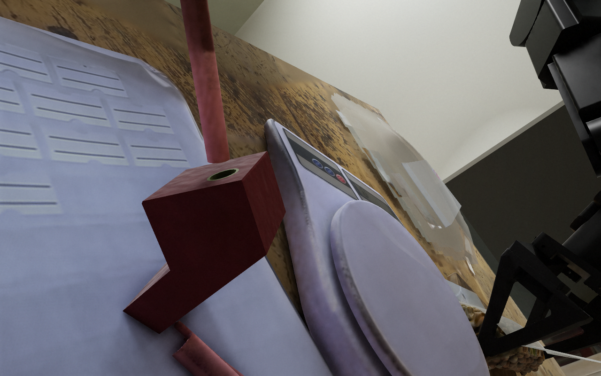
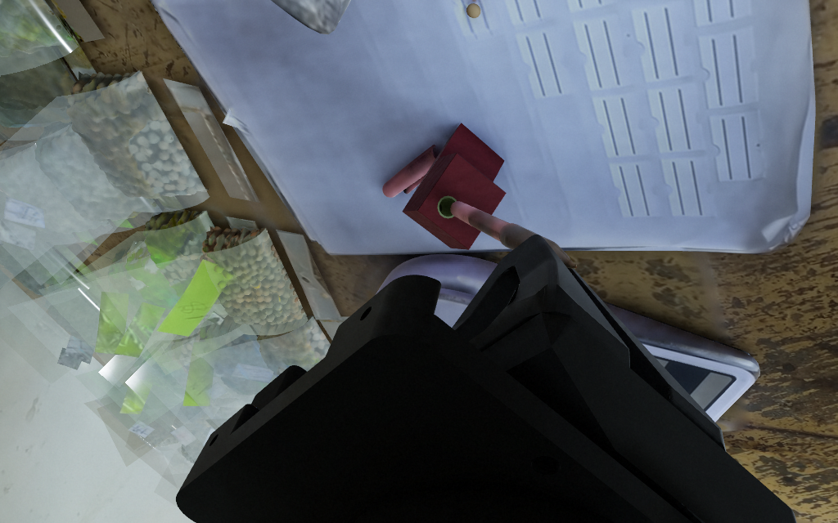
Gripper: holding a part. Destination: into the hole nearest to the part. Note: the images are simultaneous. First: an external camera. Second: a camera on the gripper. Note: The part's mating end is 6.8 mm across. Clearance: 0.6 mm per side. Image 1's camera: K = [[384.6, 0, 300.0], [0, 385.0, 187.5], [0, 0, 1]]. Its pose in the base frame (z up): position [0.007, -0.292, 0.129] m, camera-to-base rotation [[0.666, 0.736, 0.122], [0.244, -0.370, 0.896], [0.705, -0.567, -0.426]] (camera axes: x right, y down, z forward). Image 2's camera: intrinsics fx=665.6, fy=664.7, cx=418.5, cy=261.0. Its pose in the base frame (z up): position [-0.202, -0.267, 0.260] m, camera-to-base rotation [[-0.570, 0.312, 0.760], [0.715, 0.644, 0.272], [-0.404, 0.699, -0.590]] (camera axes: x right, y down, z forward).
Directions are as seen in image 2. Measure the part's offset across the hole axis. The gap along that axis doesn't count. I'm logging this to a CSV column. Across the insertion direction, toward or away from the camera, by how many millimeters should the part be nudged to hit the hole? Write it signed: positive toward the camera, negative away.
3.1
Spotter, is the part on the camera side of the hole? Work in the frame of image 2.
No
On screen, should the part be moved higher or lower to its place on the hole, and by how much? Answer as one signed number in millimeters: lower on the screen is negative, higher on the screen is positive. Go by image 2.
+0.9 mm
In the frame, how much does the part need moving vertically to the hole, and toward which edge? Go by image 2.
0.9 mm, toward the top edge
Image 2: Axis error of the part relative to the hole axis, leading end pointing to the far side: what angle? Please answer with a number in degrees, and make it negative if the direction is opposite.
8
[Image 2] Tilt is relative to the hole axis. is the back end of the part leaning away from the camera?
no
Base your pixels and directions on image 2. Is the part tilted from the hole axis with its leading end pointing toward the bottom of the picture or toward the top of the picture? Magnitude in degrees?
8 degrees up
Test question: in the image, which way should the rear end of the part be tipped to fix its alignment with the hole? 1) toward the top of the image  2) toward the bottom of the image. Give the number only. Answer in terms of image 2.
1
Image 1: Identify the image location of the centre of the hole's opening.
(222, 174)
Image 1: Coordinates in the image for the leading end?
(219, 163)
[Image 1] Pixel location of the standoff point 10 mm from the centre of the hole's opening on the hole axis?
(211, 142)
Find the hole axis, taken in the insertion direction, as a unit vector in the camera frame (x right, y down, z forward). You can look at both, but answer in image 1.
[0.26, 0.92, 0.31]
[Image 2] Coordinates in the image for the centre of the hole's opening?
(448, 207)
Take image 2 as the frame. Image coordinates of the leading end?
(457, 208)
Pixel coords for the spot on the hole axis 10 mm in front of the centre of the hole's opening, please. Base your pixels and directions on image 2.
(456, 206)
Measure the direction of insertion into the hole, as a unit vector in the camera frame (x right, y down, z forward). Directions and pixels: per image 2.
[-0.31, -0.05, 0.95]
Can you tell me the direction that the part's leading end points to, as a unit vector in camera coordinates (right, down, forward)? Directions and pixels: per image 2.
[-0.19, -0.20, 0.96]
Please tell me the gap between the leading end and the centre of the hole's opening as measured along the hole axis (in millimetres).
3.0
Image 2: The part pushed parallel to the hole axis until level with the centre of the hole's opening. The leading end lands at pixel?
(454, 208)
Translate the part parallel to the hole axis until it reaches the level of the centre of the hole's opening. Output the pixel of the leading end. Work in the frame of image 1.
(222, 172)
